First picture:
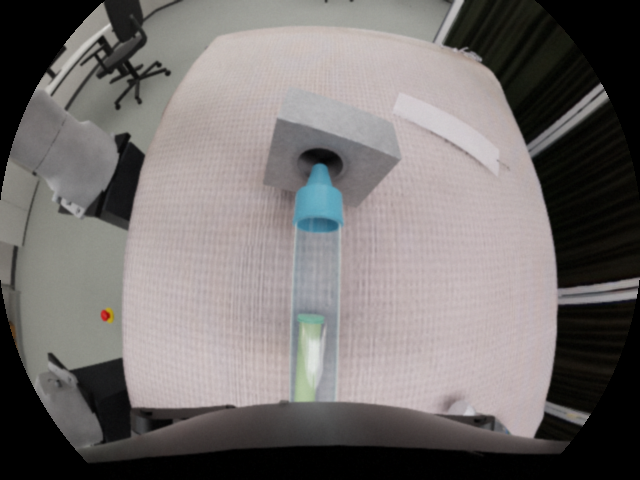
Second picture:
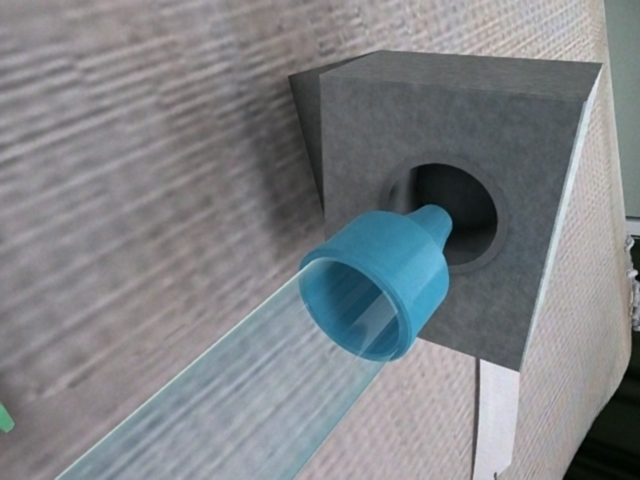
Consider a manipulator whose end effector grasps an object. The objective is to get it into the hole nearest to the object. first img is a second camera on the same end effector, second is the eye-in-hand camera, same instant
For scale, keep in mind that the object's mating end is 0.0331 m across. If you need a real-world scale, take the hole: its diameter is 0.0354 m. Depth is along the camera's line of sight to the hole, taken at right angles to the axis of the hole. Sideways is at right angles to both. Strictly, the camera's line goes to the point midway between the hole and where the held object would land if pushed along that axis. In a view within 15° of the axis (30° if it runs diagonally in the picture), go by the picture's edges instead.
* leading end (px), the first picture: (320, 167)
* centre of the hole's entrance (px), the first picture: (319, 165)
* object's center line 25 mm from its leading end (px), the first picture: (319, 195)
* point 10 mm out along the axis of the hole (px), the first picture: (318, 174)
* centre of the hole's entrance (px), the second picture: (439, 216)
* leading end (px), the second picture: (436, 219)
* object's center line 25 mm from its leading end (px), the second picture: (395, 261)
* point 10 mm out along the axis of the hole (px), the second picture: (428, 230)
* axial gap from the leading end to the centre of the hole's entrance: 1.7 mm
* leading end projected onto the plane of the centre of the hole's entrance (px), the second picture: (438, 217)
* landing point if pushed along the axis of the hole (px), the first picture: (320, 165)
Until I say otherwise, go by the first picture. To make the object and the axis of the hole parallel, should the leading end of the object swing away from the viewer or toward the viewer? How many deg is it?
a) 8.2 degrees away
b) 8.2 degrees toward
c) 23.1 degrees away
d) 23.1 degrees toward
a
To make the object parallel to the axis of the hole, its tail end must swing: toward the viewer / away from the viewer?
toward
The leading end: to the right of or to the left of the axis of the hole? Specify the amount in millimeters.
right, 0.2 mm
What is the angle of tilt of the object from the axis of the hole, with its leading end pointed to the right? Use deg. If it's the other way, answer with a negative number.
-3.0
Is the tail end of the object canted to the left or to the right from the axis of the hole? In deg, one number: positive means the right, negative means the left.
3.0
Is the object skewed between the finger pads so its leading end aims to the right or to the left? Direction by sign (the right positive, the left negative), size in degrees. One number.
-0.2
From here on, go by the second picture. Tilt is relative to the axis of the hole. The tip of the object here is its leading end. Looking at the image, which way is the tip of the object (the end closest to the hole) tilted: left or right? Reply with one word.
right
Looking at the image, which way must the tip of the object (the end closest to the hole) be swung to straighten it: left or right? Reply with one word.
left
